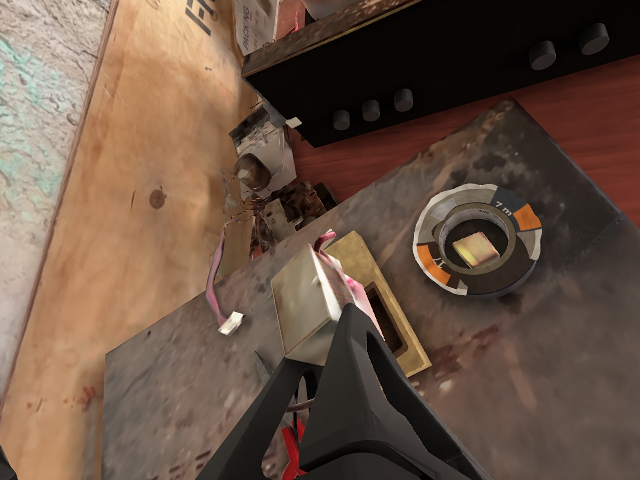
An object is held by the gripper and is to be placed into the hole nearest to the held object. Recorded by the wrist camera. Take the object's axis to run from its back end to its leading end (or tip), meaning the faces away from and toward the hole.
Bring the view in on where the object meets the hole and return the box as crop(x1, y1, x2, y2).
crop(300, 230, 470, 400)
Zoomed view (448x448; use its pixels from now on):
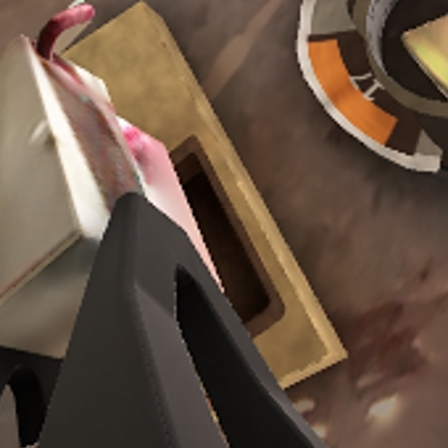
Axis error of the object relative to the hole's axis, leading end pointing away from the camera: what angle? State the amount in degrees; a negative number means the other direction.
-13
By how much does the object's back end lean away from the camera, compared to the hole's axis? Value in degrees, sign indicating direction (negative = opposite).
+13
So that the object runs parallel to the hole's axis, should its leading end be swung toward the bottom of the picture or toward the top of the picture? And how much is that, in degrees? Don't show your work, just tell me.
2° up
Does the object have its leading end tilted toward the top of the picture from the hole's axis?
No
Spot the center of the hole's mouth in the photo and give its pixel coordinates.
(189, 254)
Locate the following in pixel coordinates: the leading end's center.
(154, 246)
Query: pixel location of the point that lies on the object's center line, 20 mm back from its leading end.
(93, 224)
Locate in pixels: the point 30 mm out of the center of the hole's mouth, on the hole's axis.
(134, 238)
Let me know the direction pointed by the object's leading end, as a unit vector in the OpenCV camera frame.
[0.64, 0.37, 0.67]
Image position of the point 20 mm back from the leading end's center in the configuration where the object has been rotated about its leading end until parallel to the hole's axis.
(112, 233)
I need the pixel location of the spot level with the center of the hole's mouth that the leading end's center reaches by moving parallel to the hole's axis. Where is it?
(187, 255)
